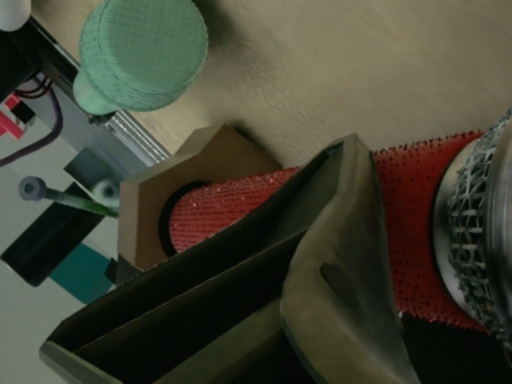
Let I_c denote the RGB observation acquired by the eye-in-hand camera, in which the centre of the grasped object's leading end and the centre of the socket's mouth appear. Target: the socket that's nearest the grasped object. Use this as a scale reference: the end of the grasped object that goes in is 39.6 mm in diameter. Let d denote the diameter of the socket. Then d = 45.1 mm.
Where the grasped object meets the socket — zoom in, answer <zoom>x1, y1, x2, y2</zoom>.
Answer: <zoom>100, 140, 290, 330</zoom>
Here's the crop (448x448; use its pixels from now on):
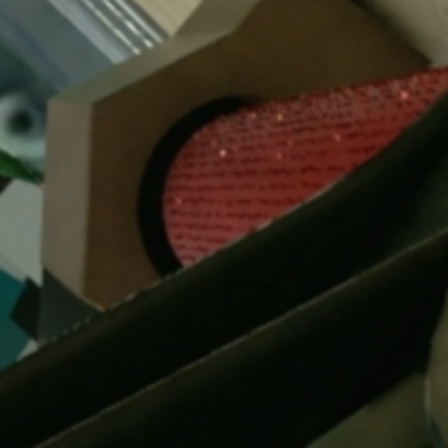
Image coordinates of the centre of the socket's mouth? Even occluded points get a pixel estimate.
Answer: (246, 205)
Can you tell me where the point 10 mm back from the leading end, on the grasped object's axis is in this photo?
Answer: (269, 204)
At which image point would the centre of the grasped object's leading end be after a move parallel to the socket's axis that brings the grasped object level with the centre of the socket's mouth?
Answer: (250, 203)
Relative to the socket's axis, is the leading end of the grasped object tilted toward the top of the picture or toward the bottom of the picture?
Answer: Down
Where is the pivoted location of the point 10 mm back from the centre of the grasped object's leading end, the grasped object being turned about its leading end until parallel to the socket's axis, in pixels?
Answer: (269, 209)
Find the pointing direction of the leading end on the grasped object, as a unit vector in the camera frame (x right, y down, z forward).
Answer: [-0.38, 0.05, 0.92]
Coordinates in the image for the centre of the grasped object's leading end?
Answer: (253, 204)
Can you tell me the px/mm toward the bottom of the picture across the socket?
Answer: 4.9
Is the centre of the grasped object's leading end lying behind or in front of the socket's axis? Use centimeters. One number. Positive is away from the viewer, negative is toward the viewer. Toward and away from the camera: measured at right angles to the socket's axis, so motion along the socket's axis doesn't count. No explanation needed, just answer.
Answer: 0.06
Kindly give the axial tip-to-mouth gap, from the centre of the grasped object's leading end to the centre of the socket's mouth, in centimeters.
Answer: 0.23
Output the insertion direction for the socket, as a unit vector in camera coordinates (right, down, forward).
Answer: [-0.38, -0.04, 0.93]
